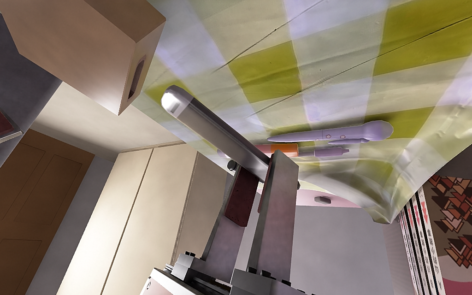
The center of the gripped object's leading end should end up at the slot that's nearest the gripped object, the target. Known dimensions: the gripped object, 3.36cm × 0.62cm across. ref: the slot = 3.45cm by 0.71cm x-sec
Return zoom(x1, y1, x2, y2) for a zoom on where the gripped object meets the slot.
zoom(70, 20, 270, 220)
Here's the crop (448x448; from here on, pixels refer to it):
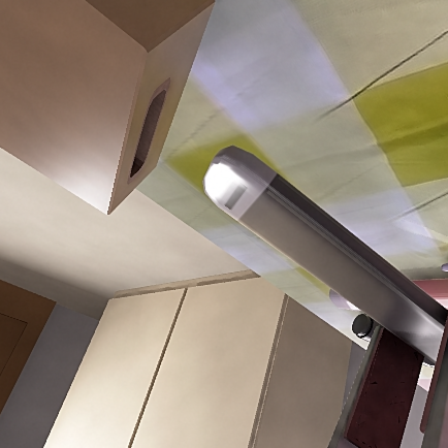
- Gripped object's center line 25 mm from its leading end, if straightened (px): [287, 222]
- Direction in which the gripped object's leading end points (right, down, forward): [-0.74, -0.57, -0.35]
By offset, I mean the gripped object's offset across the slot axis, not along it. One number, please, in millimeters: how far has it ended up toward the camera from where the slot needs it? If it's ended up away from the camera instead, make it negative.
-3.1 mm
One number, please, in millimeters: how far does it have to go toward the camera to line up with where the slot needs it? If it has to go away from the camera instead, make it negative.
+3.1 mm
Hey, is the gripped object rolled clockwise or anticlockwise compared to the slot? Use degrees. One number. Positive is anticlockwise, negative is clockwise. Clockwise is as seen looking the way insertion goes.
11.6
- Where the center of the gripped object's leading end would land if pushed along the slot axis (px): [158, 127]
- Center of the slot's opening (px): [146, 138]
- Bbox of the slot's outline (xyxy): [128, 84, 169, 181]
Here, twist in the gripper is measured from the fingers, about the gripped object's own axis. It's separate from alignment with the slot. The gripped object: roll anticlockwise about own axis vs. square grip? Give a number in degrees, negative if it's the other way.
12.9
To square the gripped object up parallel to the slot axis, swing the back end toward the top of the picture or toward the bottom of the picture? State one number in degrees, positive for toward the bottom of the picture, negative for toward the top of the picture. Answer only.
-0.8
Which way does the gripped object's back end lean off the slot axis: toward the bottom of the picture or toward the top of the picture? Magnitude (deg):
0.8° down
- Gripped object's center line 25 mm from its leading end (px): [286, 223]
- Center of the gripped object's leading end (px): [211, 166]
